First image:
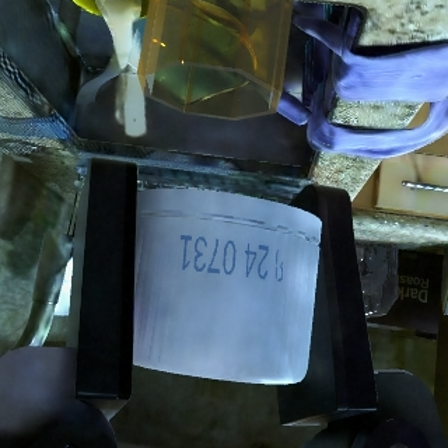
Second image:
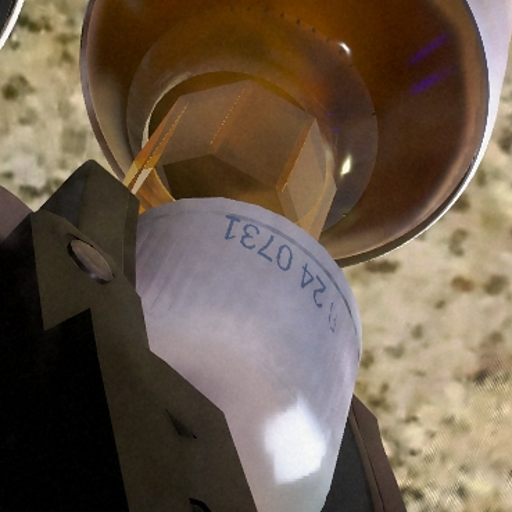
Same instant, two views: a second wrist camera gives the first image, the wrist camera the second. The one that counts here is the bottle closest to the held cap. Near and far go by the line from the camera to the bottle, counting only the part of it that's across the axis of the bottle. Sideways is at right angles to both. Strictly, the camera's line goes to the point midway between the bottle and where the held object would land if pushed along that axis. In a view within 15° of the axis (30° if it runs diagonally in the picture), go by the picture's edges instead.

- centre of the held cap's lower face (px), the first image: [226, 211]
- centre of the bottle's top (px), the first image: [209, 94]
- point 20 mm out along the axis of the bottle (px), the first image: [191, 207]
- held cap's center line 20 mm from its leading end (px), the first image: [209, 338]
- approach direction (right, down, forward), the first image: [0.14, -0.97, 0.21]
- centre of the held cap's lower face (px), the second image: [219, 327]
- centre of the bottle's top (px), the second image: [203, 241]
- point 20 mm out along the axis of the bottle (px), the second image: [161, 319]
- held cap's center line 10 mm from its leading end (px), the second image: [197, 376]
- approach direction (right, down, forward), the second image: [0.27, -0.41, 0.87]
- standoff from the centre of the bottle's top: 20 mm
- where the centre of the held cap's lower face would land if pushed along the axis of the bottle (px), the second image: [256, 247]
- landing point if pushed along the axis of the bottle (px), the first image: [243, 92]

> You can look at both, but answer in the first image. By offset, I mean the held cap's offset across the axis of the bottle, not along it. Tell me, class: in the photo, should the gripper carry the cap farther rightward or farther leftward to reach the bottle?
It should carry it farther leftward.

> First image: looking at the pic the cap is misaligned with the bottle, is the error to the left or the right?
to the right

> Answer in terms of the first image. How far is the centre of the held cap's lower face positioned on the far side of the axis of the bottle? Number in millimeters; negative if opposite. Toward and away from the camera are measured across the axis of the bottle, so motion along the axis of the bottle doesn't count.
-3

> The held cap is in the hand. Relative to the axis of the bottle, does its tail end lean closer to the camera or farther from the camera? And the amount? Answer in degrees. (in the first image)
farther, 1.0°
